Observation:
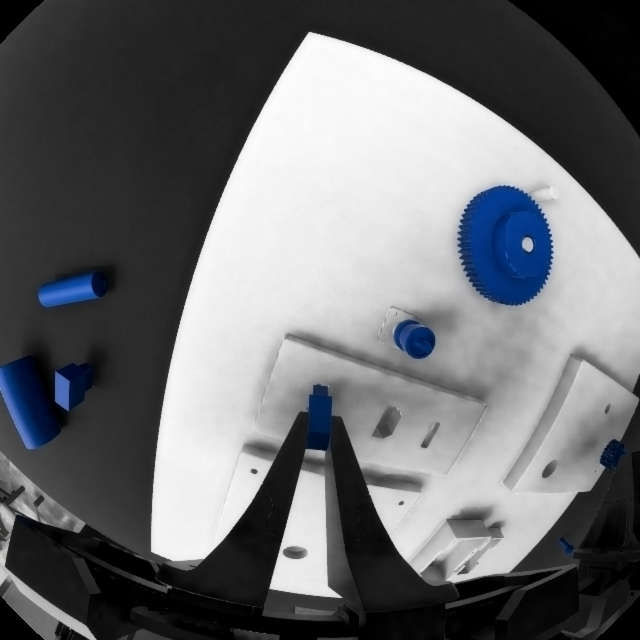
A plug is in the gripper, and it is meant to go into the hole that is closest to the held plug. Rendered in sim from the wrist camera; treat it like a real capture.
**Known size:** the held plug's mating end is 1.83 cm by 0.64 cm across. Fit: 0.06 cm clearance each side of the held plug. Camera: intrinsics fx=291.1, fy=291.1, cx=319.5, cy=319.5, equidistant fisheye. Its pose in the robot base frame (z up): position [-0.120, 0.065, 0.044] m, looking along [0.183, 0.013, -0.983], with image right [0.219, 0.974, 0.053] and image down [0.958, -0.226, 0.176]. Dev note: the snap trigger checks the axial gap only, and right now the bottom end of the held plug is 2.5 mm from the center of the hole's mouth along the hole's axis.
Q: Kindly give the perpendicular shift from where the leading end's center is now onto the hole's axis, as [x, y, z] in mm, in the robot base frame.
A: [1.9, -0.6, 0.0]

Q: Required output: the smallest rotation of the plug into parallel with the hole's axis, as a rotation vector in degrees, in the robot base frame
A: [-6, -9, 0]

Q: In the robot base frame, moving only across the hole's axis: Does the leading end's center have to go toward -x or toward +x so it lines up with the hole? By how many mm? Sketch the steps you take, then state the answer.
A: Move to the right ≈ -0.4 mm, along [0.13, 0.99, 0.00]
Move away from the viewer ≈ 2.0 mm, along [0.99, -0.13, 0.00]
x: -0.4 × 0.13 + 2.0 × 0.99 = 1.9 mm
So: +x, 1.9 mm

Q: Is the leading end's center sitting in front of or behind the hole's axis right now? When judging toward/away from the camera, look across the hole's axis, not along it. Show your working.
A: Leading end at (318, 402), hole at (317, 403)
Gap along the axis ≈ 2.5 mm
Pushed straight in, it lands at (318, 399)
Its miss has a component of 3.7 px toward the viewer
Scale that way ≈ 1.91 px/mm
Offset = 3.7 / 1.91 = 1.9 mm
So: in front

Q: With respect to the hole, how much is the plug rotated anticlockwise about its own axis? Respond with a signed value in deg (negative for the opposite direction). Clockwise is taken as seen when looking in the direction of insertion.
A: 15

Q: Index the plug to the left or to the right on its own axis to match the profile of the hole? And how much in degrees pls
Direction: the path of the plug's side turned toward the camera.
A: right, 15°

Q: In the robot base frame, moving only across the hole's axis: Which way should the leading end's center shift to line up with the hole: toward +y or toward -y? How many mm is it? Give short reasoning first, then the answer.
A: Move to the right ≈ -0.4 mm, along [0.13, 0.99, 0.00]
Move away from the viewer ≈ 2.0 mm, along [0.99, -0.13, 0.00]
y: -0.4 × 0.99 + 2.0 × -0.13 = -0.7 mm
So: -y, 0.7 mm

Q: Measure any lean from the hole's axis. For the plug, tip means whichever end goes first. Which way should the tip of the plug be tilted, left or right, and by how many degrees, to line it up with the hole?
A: Left, 4 degrees

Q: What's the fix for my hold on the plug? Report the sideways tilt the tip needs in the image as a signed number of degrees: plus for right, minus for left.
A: -4°

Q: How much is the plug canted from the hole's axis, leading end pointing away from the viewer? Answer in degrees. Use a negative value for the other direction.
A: -9
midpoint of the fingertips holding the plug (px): (316, 418)
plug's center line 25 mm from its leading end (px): (317, 439)
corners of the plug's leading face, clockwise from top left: (313, 384), (327, 386), (323, 417), (309, 416)
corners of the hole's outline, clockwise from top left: (317, 383), (333, 388), (318, 422), (303, 418)
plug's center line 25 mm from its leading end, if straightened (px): (321, 430)
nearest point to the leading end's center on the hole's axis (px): (318, 405)
